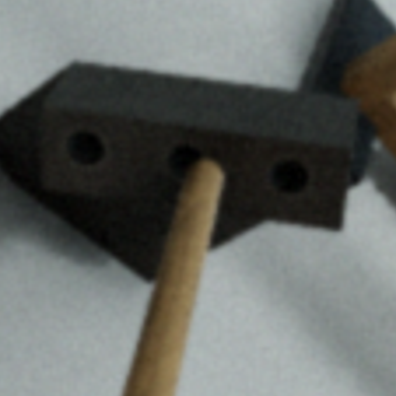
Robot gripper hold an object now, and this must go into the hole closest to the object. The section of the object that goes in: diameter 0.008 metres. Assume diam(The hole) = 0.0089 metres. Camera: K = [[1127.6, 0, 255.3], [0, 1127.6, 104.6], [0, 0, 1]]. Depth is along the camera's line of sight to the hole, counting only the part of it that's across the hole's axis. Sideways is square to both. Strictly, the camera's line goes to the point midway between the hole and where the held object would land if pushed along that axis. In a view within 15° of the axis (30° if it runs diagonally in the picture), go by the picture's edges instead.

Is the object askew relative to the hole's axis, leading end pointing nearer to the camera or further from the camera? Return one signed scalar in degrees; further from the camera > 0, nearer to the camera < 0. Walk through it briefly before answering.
Leading end at (205, 173)
50 mm back along its center line: (175, 292)
If it were straight, that would be at (156, 304)
The difference has a component of 17.1 px nearer to the camera
At about 4.56 px/mm, that's 17.1 / 4.56 = 3.8 mm
Its tail end leans asin(3.8 / 50) = 4° that way, so its leading end points further from the camera
So: 4
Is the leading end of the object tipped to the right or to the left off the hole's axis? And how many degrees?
3° left
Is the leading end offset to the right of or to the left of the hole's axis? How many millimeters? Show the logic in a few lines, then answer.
Leading end at (205, 173), hole at (186, 162)
Gap along the axis ≈ 3.6 mm
Pushed straight in, it lands at (208, 166)
Its miss has a component of 22.0 px to the right
Scale that way ≈ 4.49 px/mm
Offset = 22.0 / 4.49 = 4.9 mm
So: 4.9 mm right
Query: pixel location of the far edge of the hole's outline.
(179, 178)
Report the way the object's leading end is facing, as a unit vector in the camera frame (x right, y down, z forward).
[0.07, -0.37, 0.93]
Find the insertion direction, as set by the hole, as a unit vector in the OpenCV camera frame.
[0.14, -0.42, 0.90]
